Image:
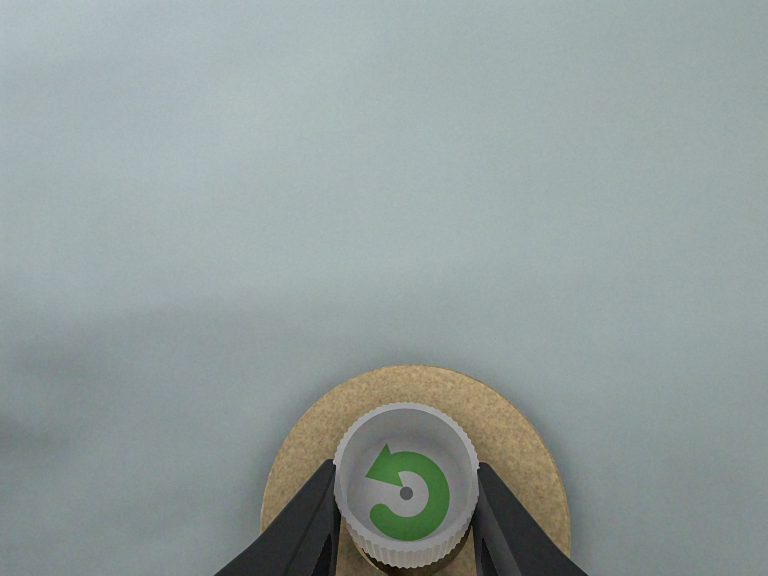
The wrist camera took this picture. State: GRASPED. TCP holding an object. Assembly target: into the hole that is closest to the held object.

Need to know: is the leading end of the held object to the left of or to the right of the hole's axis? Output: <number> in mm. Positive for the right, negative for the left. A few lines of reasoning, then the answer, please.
Leading end at (406, 495), hole at (408, 503)
Gap along the axis ≈ 8.4 mm
Pushed straight in, it lands at (409, 502)
Its miss has a component of 1.1 px to the right
Scale that way ≈ 3.93 px/mm
Offset = 1.1 / 3.93 = 0.3 mm
So: 0.3
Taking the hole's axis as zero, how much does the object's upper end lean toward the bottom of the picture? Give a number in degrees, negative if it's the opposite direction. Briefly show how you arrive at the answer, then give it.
Leading end at (406, 495)
10 mm back along its center line: (405, 480)
If it were straight, that would be at (401, 486)
The difference has a component of 5.9 px toward the top of the picture
At about 4.77 px/mm, that's 5.9 / 4.77 = 1.2 mm
Its upper end leans asin(1.2 / 10) = 7° that way, so its leading end points toward the bottom of the picture
So: -7
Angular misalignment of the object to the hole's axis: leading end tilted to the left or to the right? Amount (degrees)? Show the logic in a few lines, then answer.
Leading end at (406, 495)
10 mm back along its center line: (405, 480)
If it were straight, that would be at (401, 486)
The difference has a component of 4.0 px to the right
At about 4.48 px/mm, that's 4.0 / 4.48 = 0.9 mm
Its upper end leans asin(0.9 / 10) = 5° that way, so its leading end points to the left
So: Left, 5 deg
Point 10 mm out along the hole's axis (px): (404, 495)
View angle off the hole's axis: 11 deg
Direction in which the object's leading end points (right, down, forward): [0.04, 0.67, 0.74]
